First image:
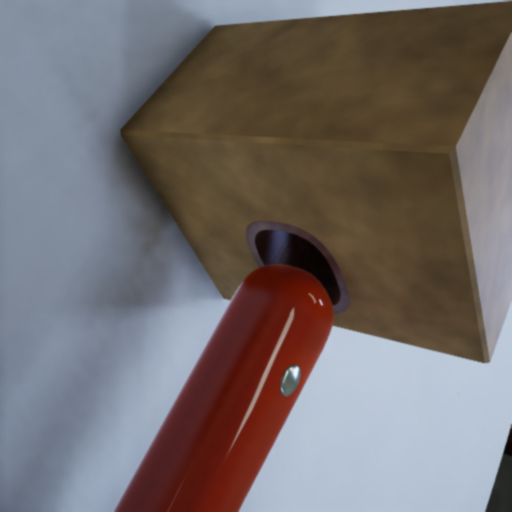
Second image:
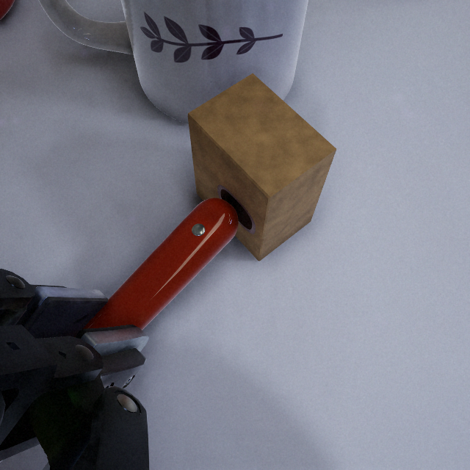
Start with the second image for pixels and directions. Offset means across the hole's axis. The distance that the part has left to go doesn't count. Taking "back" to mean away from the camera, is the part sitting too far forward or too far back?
too far forward

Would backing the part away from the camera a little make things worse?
No

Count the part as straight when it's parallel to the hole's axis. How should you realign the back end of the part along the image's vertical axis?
Tilt it up

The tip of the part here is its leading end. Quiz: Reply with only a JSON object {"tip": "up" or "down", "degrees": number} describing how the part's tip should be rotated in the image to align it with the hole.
{"tip": "down", "degrees": 10}

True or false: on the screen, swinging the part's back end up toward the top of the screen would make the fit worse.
False

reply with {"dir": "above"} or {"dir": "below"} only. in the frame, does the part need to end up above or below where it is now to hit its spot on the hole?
{"dir": "below"}

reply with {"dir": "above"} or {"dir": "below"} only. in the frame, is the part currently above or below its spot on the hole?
{"dir": "above"}

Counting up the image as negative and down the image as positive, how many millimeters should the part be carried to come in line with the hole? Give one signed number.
+2 mm
